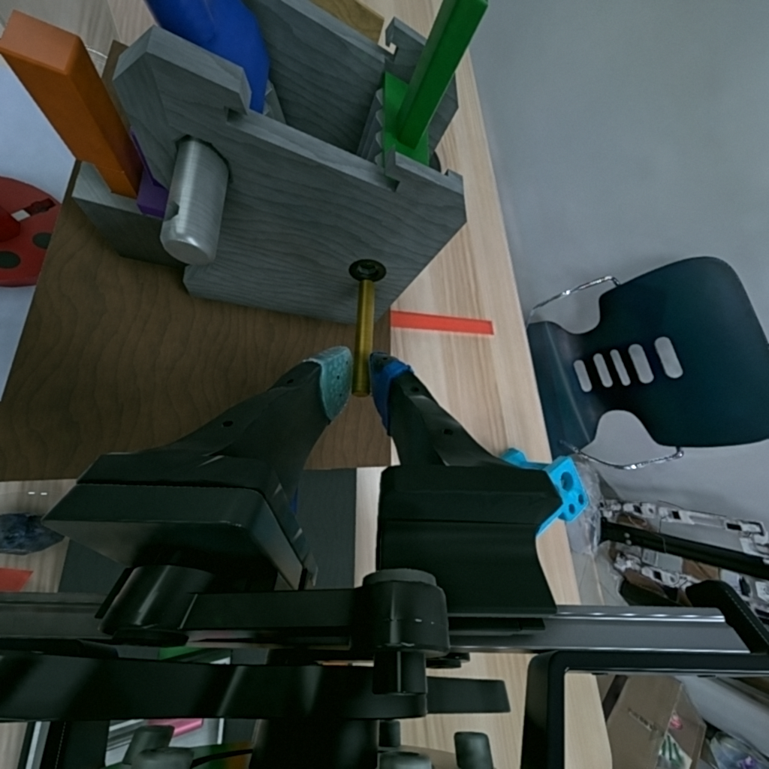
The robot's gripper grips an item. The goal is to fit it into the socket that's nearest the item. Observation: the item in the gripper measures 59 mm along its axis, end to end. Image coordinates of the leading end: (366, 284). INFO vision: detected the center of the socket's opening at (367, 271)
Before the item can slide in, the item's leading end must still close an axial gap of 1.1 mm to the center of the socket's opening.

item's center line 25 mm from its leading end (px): (364, 326)
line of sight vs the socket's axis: 55°
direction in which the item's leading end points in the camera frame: [0.02, -0.93, 0.37]
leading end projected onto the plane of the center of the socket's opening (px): (366, 282)
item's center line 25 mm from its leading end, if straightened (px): (365, 330)
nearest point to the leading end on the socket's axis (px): (367, 273)

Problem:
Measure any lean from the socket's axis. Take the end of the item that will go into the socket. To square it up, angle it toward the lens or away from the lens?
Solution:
Toward the lens

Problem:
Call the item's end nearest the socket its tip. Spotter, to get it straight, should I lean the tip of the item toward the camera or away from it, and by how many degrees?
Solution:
Toward the camera, 10°

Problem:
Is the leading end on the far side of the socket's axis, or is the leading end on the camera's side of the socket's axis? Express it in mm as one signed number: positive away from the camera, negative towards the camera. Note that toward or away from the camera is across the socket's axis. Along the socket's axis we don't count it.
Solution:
9.3
